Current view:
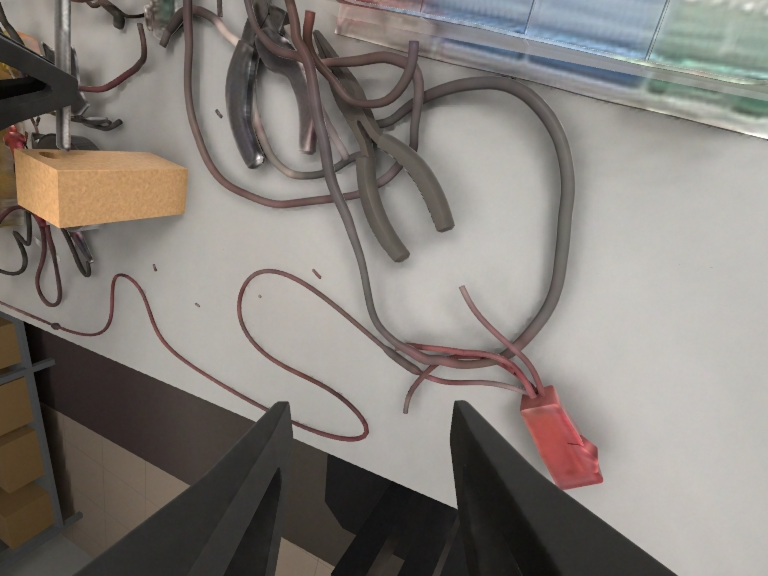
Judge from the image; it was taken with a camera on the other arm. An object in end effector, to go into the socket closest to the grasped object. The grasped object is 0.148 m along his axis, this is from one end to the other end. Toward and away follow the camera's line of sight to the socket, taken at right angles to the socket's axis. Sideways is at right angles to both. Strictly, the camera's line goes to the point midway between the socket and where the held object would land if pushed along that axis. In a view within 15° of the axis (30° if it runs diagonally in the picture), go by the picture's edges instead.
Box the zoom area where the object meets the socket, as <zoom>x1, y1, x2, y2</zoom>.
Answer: <zoom>30, 100, 130, 200</zoom>
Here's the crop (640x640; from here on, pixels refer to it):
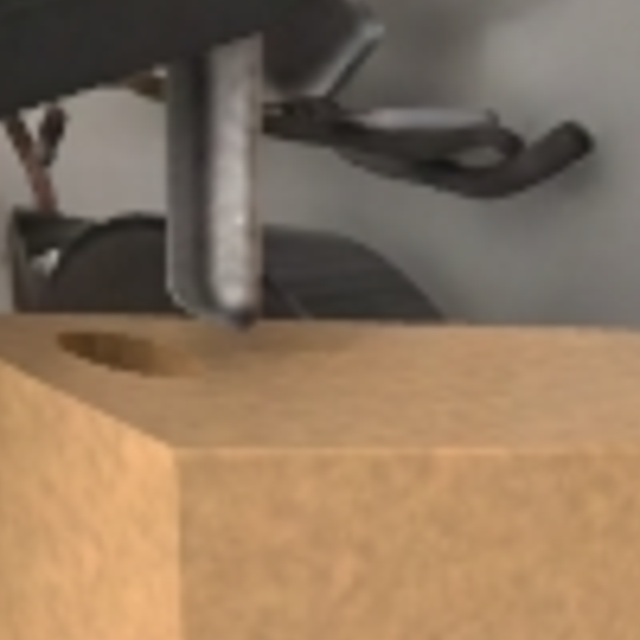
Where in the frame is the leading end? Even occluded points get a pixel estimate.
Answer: [212, 318]
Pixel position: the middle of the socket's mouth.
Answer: [130, 354]
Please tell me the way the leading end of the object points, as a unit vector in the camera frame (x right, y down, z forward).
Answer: [-0.39, 0.76, 0.52]
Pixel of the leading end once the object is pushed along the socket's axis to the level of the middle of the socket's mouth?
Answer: [213, 346]
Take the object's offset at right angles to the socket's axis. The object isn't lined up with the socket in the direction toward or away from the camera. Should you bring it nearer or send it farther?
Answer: Nearer
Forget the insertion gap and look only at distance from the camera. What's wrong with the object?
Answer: Too far from the camera.
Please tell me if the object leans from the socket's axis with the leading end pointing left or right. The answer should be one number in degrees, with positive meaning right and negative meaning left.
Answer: -1
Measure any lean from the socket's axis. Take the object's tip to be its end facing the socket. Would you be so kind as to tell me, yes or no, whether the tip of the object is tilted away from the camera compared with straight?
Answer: Yes
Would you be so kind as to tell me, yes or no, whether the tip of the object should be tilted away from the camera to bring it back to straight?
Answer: No
